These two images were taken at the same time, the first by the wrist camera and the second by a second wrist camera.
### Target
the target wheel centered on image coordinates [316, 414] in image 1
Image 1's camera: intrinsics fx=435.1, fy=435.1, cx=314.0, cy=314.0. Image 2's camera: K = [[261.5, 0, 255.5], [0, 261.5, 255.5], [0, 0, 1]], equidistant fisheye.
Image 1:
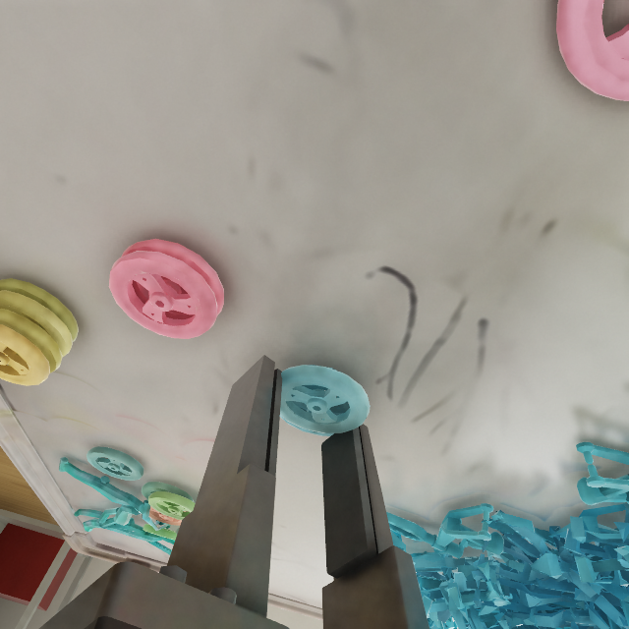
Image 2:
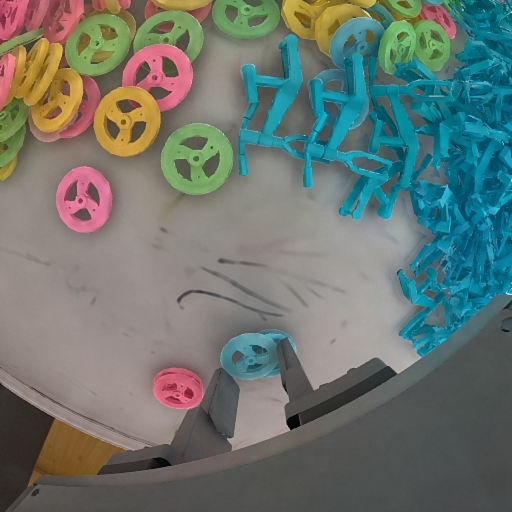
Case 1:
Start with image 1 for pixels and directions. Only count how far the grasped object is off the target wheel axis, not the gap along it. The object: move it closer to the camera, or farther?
Farther
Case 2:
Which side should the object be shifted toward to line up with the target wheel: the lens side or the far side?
the far side
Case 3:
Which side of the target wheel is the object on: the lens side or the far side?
the lens side
